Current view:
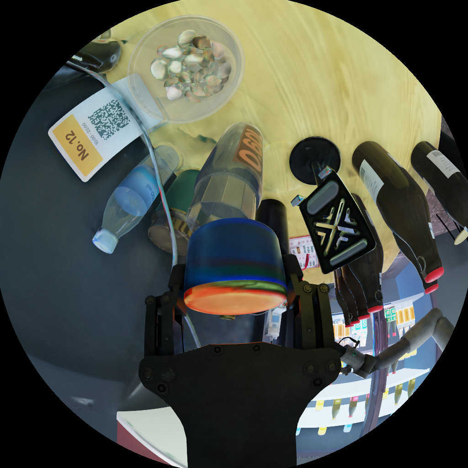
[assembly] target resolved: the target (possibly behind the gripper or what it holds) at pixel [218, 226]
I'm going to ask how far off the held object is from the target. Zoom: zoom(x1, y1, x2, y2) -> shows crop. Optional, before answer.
zoom(140, 180, 320, 360)
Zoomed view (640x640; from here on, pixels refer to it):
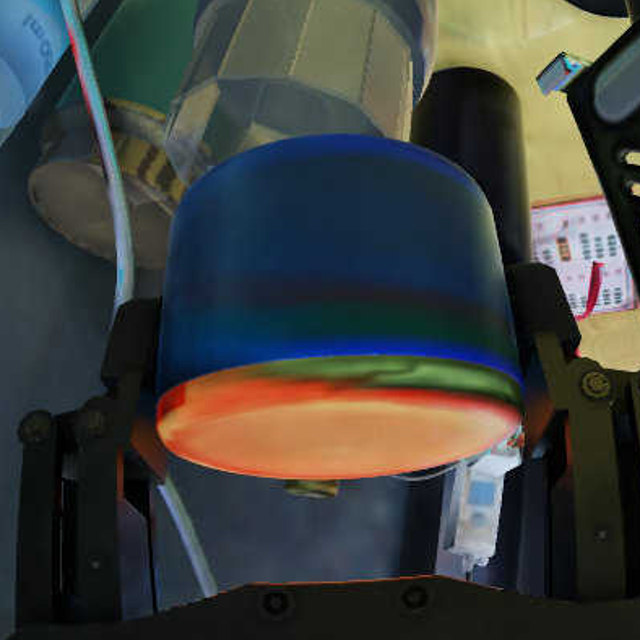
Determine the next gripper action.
Tilt the held object's tail end 10° left and 3° farther from the camera, pivoting on its leading end. Move the held object 14.1 mm left and 5.8 mm farther from the camera. Then push it straight on.
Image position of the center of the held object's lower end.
(332, 243)
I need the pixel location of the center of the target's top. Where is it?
(280, 165)
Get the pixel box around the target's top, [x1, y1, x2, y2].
[162, 72, 405, 234]
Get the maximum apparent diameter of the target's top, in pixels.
249 px
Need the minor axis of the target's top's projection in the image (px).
154 px
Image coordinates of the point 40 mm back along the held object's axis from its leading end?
(342, 445)
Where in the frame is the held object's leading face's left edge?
(171, 232)
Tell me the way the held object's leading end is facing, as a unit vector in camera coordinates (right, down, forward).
[-0.04, -0.79, 0.62]
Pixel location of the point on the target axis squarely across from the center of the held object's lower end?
(260, 243)
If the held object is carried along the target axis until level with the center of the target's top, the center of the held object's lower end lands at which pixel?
(346, 163)
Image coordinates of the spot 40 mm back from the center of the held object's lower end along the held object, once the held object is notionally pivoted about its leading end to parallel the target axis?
(296, 444)
